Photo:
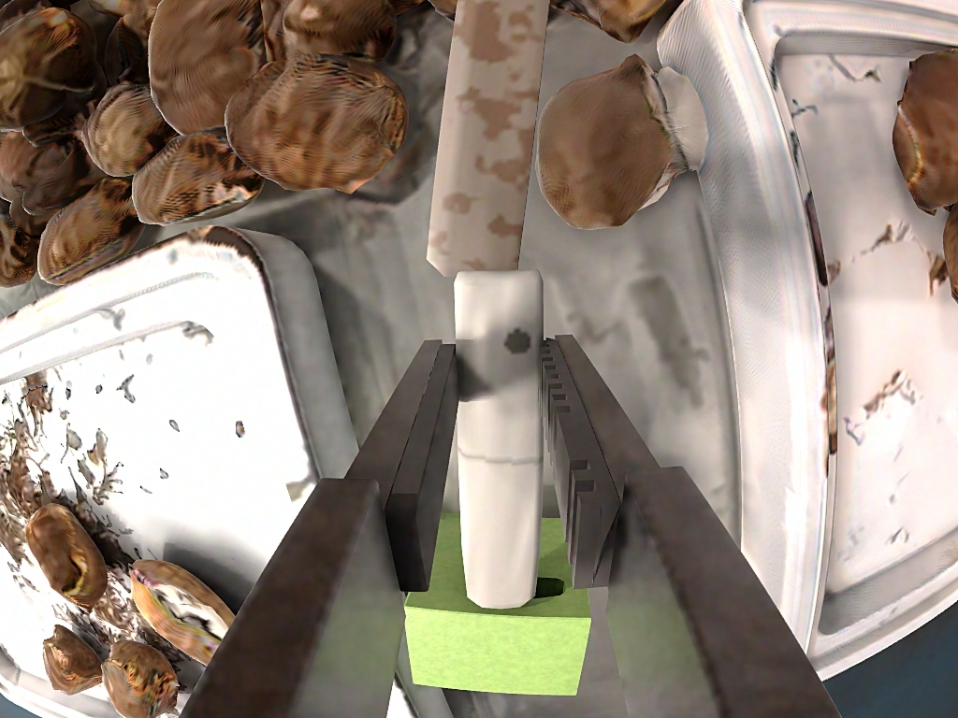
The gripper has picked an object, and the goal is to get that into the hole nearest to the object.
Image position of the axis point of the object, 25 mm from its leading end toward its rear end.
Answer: [501, 548]

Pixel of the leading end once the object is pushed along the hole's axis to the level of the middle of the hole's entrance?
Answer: [500, 609]

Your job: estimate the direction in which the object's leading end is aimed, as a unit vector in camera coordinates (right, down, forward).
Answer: [0.02, 0.91, 0.42]

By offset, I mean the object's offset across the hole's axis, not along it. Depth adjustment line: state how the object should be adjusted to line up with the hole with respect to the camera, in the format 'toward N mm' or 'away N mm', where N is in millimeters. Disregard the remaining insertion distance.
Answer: away 11.2 mm

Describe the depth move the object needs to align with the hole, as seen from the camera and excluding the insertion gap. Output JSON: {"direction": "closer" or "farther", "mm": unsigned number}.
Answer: {"direction": "farther", "mm": 11.2}

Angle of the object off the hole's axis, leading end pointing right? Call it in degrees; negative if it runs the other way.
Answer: 0

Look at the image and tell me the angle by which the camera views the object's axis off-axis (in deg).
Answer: 36

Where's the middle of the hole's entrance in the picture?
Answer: [533, 587]

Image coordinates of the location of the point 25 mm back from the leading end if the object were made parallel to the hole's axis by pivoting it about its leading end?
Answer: [502, 535]

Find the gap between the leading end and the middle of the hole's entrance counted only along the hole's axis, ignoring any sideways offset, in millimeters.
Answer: 3.0

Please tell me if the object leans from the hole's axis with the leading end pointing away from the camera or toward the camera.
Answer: away

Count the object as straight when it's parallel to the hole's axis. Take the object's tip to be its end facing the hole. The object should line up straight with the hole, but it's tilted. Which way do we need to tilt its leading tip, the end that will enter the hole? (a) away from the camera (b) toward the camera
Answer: b
